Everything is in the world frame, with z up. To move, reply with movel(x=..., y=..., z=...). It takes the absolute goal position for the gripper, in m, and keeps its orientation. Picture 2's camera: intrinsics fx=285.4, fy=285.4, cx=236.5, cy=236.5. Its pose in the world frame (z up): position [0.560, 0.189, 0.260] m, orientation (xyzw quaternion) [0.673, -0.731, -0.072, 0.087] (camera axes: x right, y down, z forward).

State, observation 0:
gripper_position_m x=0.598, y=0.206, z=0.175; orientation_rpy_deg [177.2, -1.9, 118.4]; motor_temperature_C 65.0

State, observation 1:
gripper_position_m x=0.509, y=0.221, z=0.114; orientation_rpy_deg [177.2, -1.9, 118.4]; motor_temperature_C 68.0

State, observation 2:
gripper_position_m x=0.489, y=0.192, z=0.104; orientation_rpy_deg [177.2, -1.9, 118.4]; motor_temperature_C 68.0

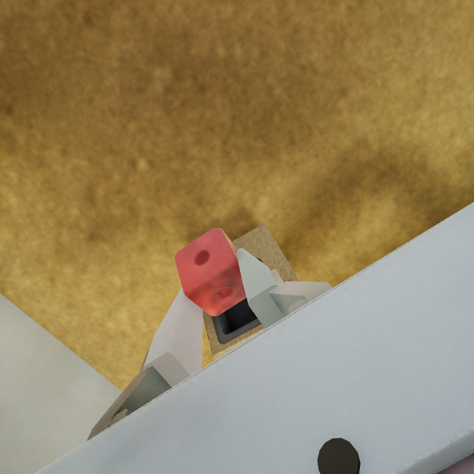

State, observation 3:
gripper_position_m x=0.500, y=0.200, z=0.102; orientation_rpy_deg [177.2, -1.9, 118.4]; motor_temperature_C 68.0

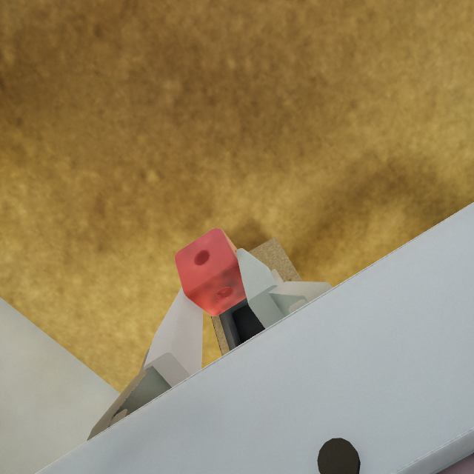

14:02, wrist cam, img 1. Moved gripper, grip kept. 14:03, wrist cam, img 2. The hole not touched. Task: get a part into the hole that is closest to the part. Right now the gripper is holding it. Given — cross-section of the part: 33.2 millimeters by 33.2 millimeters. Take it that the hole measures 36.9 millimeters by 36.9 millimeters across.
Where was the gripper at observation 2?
x=0.489, y=0.192, z=0.104
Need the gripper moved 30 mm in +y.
movel(x=0.500, y=0.230, z=0.102)
